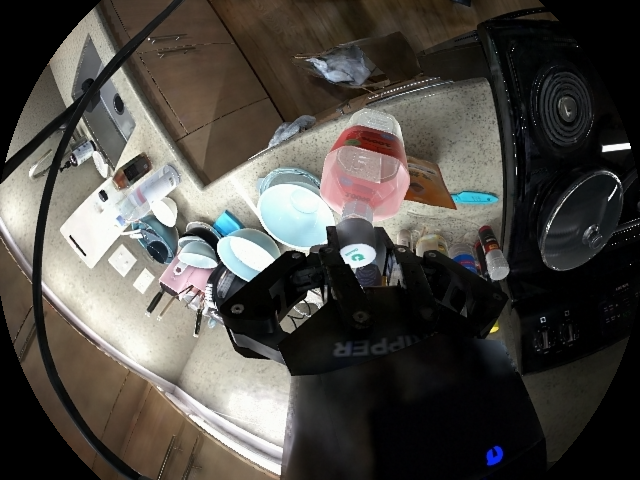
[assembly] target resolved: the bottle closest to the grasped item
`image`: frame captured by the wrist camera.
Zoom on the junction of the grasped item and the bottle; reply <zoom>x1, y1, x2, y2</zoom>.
<zoom>310, 180, 410, 280</zoom>
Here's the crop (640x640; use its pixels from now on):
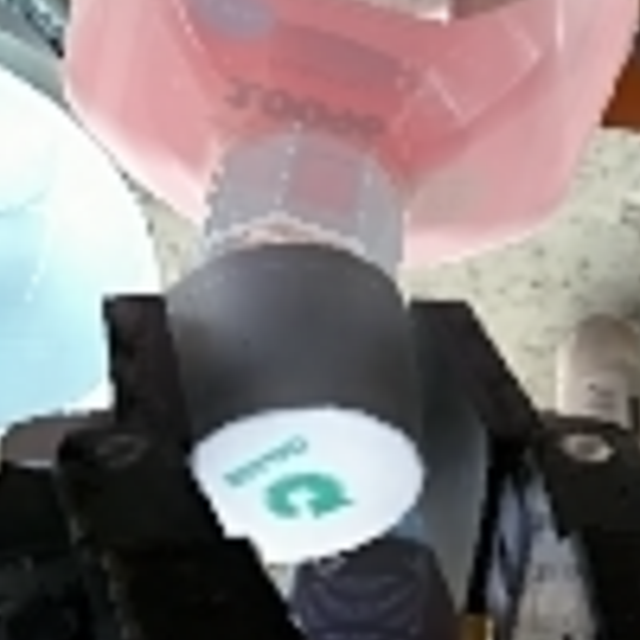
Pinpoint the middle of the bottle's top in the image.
[285, 300]
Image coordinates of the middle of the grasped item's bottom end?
[277, 337]
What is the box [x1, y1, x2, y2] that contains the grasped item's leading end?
[143, 240, 409, 421]
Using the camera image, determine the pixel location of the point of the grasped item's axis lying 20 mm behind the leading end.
[294, 467]
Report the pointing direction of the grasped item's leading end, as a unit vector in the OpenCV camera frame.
[0.00, -0.75, 0.66]
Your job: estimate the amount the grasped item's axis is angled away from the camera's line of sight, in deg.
48°
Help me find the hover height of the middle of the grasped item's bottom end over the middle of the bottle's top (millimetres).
7.3 mm
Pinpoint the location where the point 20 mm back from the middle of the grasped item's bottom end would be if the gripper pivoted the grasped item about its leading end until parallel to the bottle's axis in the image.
[251, 454]
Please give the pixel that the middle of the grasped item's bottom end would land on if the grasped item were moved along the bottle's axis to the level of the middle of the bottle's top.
[285, 299]
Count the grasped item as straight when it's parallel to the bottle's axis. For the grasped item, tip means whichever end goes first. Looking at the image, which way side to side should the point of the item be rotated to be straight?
Right
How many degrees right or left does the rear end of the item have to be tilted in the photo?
15° left.
